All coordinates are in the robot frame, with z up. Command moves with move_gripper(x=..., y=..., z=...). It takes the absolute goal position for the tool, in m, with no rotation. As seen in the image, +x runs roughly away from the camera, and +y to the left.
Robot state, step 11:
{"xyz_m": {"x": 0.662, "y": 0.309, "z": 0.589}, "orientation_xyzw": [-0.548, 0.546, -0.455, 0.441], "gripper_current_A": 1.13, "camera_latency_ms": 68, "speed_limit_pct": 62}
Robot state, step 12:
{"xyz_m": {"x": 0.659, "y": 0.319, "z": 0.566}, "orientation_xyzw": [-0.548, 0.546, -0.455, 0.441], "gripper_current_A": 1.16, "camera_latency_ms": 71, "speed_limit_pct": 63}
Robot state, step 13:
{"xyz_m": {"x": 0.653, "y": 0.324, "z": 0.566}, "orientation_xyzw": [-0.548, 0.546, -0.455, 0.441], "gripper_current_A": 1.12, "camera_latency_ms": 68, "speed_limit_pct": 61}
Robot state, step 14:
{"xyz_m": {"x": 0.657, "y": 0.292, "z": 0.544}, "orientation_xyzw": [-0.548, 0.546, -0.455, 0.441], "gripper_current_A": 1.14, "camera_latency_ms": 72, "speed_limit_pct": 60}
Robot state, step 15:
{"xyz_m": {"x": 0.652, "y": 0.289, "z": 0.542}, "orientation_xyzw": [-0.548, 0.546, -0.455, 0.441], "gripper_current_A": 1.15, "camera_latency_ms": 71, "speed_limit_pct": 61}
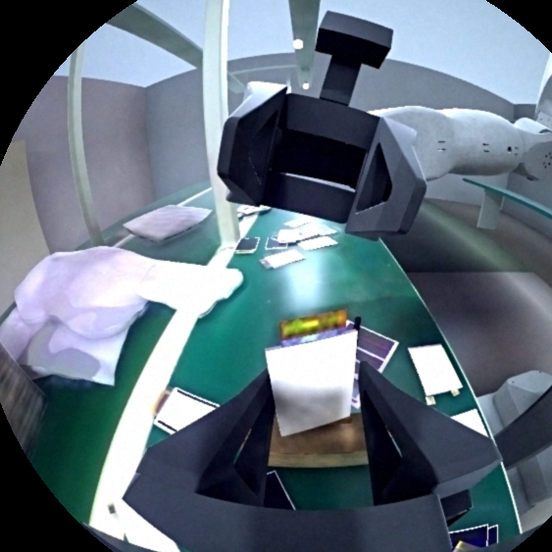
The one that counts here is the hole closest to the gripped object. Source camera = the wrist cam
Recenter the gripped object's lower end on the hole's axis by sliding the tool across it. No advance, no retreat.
move_gripper(x=0.658, y=0.288, z=0.542)

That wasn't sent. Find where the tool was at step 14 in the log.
{"x": 0.657, "y": 0.292, "z": 0.544}

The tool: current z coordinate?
0.542 m
